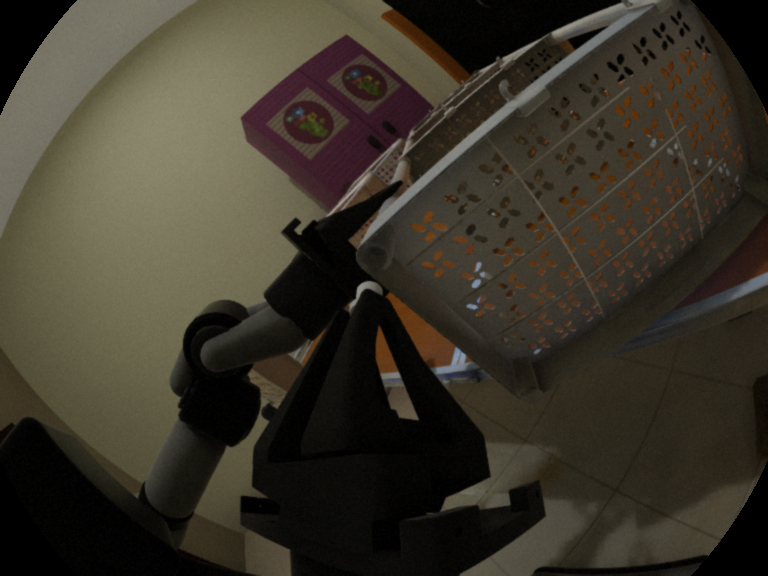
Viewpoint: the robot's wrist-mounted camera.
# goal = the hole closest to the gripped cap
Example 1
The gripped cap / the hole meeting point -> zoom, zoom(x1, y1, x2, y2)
zoom(320, 220, 420, 320)
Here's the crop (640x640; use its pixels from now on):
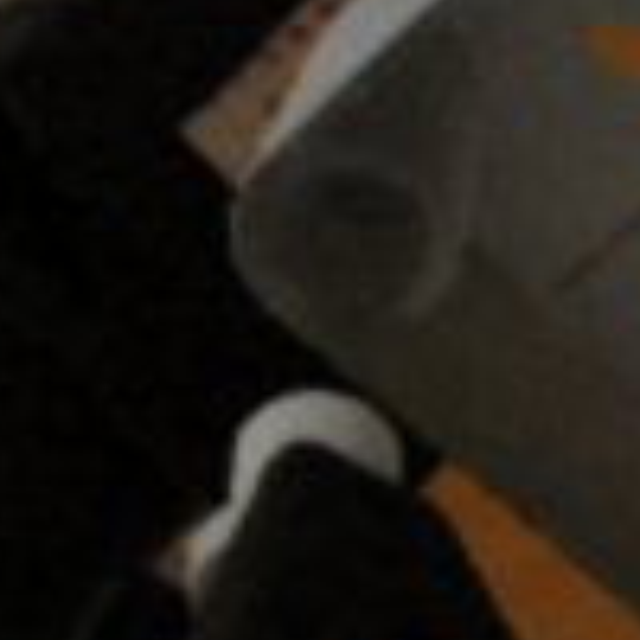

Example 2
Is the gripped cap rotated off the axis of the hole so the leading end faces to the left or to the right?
left

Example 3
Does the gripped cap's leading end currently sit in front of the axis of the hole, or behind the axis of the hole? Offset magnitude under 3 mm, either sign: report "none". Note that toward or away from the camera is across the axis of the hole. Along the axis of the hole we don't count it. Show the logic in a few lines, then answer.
Leading end at (317, 443), hole at (350, 242)
Gap along the axis ≈ 16.4 mm
Pushed straight in, it lands at (346, 333)
Its miss has a component of 88.4 px away from the viewer
Scale that way ≈ 9.89 px/mm
Offset = 88.4 / 9.89 = 8.9 mm
Final answer: behind
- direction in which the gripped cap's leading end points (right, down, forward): [-0.01, -0.74, 0.67]
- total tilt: 14 degrees
